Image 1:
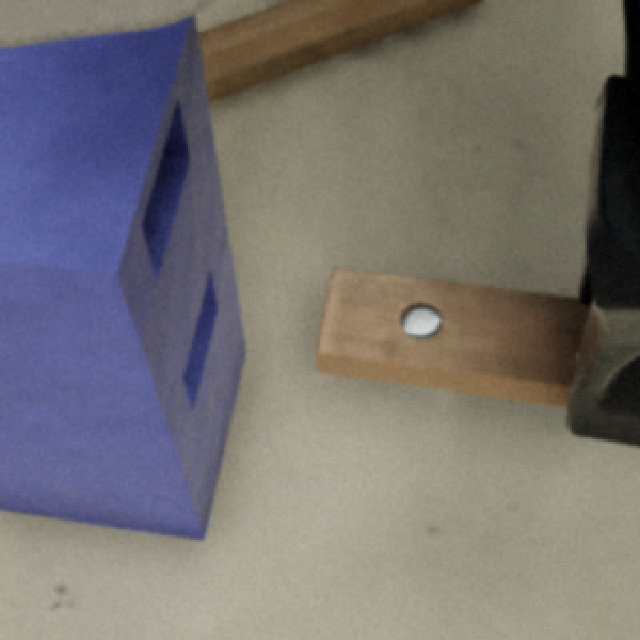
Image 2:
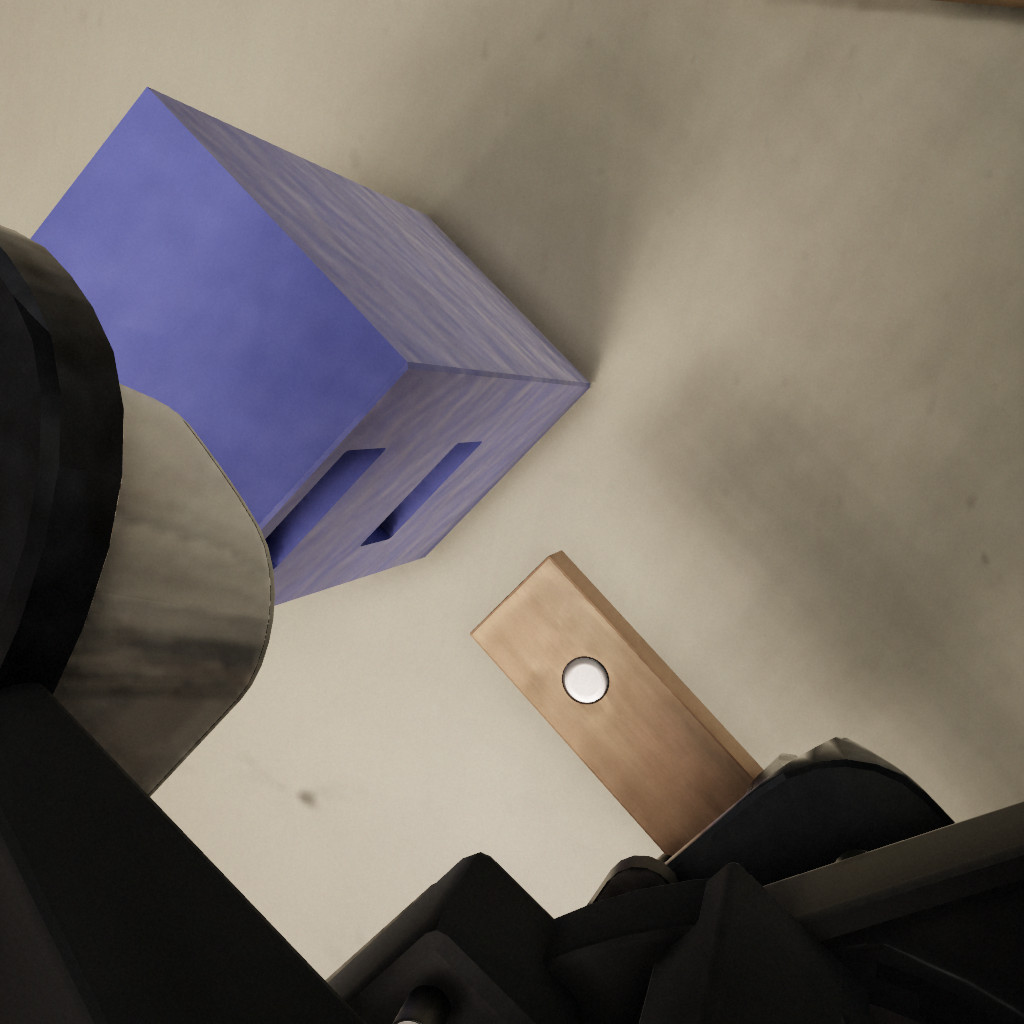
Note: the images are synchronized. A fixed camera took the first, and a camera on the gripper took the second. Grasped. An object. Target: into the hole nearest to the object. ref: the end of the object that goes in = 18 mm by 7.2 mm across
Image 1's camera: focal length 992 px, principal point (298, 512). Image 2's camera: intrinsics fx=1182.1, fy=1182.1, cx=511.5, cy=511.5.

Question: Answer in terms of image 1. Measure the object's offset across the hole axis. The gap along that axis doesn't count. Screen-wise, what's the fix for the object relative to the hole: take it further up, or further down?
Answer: Take it further down on the screen.
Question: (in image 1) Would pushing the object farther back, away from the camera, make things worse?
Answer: No
